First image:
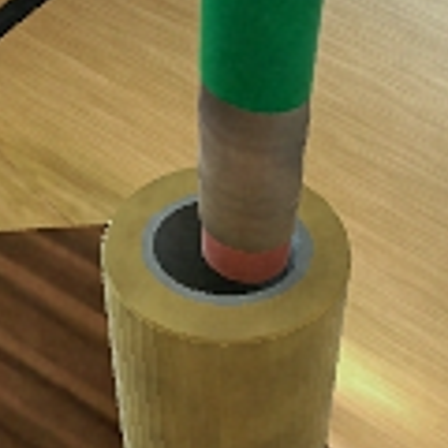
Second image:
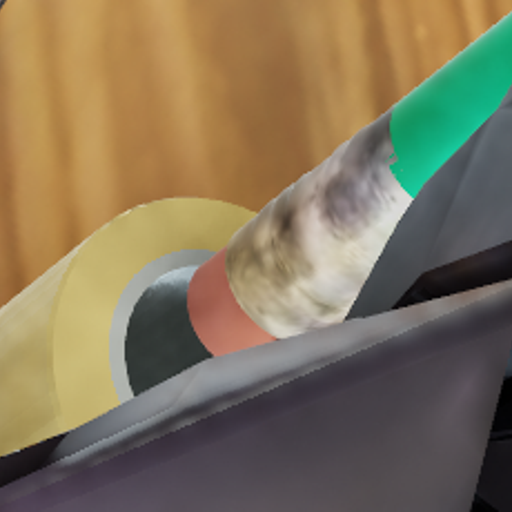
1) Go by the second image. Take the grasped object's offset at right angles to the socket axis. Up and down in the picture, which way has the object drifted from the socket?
Up
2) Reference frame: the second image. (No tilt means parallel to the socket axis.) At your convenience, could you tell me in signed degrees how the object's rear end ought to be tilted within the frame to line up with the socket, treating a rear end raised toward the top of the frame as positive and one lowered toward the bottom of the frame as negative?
-2°
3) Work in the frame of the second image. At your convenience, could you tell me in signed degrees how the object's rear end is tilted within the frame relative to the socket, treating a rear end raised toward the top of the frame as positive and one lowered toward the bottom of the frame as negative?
+2°
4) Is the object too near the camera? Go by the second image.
No
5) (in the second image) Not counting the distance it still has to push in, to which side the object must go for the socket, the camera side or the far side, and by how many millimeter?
To the camera side, 2.4 mm.
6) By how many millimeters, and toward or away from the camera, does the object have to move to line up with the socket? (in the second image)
2.4 mm toward the camera.
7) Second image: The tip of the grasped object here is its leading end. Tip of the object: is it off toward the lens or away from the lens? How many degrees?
Toward the lens, 8°
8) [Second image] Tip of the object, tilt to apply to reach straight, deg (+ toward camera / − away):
-8°
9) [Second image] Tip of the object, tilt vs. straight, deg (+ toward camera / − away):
8°
